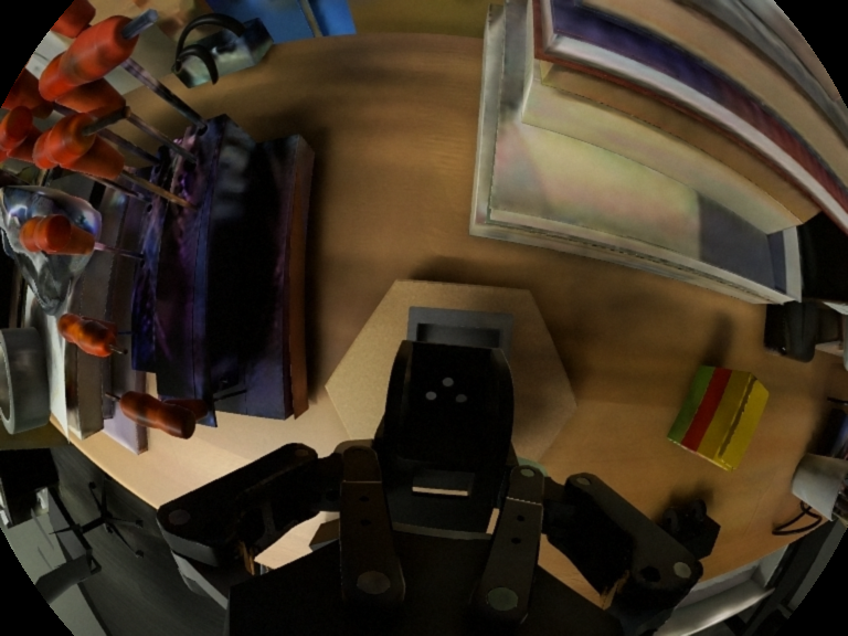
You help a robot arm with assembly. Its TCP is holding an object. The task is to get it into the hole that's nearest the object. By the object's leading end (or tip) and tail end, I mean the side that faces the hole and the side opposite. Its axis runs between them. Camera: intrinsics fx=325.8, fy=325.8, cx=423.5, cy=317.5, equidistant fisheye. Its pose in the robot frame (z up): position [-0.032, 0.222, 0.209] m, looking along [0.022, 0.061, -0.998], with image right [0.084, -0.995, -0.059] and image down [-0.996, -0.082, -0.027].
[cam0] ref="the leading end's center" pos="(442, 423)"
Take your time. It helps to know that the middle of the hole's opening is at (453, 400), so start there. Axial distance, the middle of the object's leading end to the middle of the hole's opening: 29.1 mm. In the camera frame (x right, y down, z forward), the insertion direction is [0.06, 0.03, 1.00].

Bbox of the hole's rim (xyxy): [405, 322, 503, 470]
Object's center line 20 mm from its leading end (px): (441, 446)
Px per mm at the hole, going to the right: 1.8
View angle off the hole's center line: 13°
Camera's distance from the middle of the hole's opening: 18.7 cm
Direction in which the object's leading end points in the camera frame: [0.07, -0.20, 0.98]
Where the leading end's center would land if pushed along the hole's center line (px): (442, 408)
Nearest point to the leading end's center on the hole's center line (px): (455, 414)
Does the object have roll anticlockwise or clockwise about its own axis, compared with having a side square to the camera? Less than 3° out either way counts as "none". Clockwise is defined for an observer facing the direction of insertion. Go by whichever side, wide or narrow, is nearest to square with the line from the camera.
Clockwise
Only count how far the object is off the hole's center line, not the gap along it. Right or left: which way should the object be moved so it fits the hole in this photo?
right
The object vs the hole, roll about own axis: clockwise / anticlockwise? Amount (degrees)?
1° clockwise
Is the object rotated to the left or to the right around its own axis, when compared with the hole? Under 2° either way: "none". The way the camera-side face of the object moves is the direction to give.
none
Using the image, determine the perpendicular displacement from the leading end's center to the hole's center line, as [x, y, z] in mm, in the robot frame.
[5.4, -5.8, 0.0]
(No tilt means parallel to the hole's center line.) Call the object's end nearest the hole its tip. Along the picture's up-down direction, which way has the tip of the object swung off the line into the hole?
Upward
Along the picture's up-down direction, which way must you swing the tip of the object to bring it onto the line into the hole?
Downward
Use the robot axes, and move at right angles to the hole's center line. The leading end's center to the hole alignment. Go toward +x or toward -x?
+x
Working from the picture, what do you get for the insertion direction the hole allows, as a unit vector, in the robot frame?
[0.00, 0.00, -1.00]
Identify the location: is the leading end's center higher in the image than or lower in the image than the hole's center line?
Lower
